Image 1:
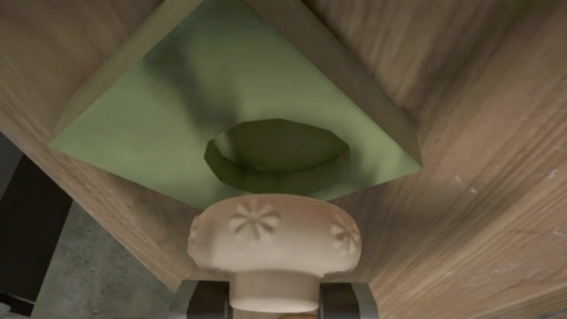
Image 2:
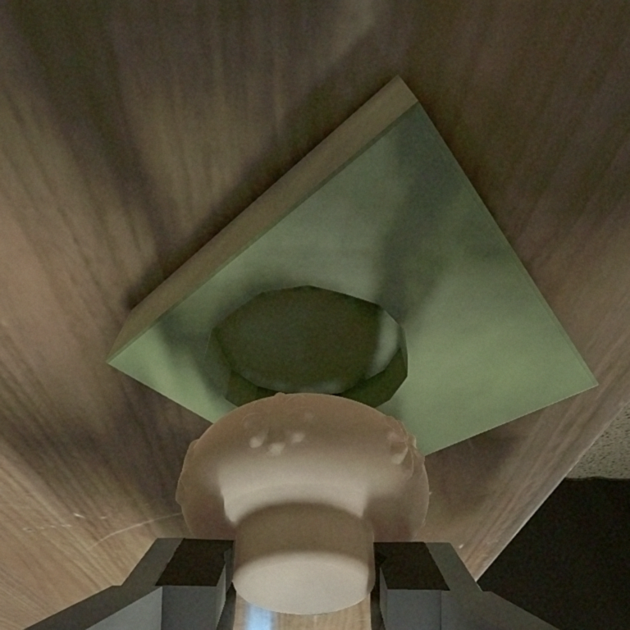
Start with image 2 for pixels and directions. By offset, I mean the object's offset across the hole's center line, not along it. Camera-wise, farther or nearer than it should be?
Farther
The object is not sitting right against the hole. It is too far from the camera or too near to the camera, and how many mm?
Too far from the camera, by 5 mm.
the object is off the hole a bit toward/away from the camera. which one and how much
away, 5 mm
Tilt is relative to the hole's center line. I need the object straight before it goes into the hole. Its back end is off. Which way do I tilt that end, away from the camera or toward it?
Away from the camera.
